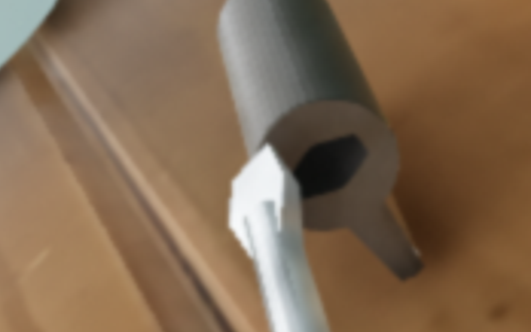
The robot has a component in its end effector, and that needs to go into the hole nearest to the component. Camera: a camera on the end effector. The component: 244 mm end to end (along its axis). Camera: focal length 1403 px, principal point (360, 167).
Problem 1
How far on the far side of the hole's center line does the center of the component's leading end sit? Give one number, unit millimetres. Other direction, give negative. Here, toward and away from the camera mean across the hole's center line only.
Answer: -4

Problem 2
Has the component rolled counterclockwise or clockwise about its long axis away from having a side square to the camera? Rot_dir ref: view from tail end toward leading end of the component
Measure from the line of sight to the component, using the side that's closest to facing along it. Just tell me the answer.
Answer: counterclockwise

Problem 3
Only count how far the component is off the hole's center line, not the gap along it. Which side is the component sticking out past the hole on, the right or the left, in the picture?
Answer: left

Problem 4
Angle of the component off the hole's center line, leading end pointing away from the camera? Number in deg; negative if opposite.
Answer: 0

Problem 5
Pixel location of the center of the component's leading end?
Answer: (253, 164)

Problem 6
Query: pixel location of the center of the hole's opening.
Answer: (327, 167)

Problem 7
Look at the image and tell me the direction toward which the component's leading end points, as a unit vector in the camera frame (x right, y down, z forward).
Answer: [-0.19, -0.42, 0.89]

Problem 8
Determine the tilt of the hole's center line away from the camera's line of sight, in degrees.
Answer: 27°

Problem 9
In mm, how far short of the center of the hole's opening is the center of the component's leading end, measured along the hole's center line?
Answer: 2 mm

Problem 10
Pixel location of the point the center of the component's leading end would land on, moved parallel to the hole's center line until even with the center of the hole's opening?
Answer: (251, 159)
